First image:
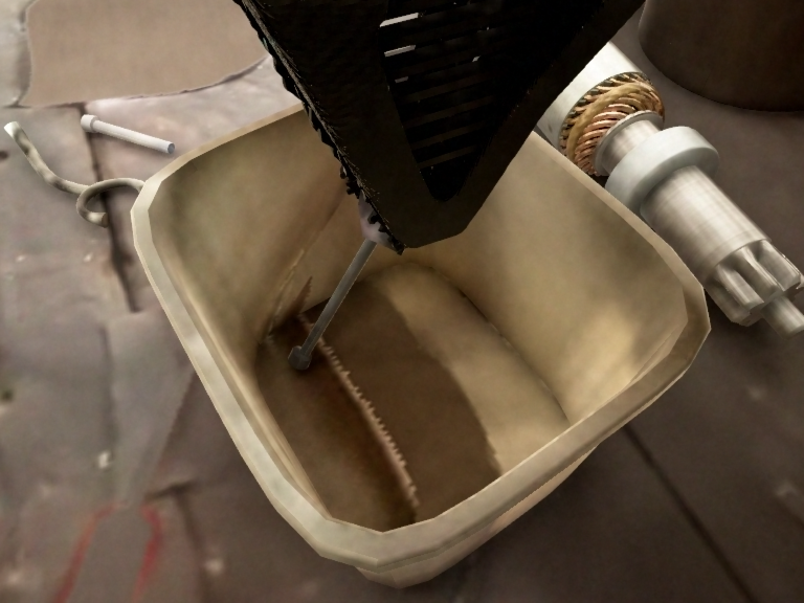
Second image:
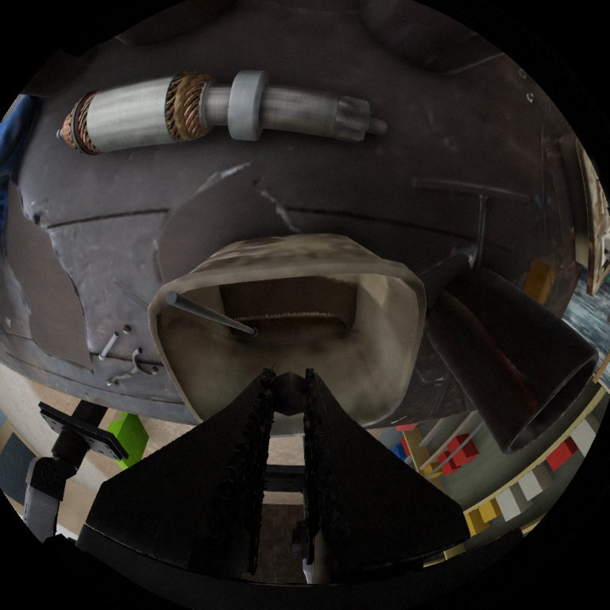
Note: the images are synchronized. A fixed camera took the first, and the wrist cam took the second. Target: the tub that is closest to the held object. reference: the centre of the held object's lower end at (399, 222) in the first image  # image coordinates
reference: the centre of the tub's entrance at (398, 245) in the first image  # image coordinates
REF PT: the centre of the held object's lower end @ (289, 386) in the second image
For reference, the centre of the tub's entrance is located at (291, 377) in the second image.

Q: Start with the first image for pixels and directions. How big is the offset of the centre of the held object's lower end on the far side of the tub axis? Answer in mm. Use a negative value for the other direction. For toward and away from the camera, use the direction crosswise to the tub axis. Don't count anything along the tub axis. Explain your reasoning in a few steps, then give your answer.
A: The first image: leading end at (399, 222), tub at (398, 245)
The second image: leading end at (289, 386), tub at (291, 377)
Let g be the gap along the axis, d the offset away from the first image's camera, and s the offset to the right in the first image
s ≈ 0.5 mm
In the first image it looks 5.2 mm out along the axis: 0.64 g + 0.77 d = 5.2
In the second image it looks 4.0 mm out along the axis: 0.71 g - 0.32 d - 0.63 s = 4.0
Solving: g = 6.6 mm, d = 1.2 mm
=> +1.2
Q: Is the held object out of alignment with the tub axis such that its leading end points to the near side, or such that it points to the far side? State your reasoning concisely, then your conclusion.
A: If it were straight, the held object would be seen about 42° from end-on
It's seen about 46° from end-on
Its tail end leans 46 - 42 = 4° to the far side, so its leading end points to the near side
=> near side
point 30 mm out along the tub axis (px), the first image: (392, 143)
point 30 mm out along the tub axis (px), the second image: (293, 435)
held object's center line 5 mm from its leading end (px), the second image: (289, 395)
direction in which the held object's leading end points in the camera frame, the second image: [0.00, -0.46, 0.89]
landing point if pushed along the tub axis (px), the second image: (289, 375)
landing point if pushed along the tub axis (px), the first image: (400, 241)
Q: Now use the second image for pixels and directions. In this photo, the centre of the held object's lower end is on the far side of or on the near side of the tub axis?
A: near side
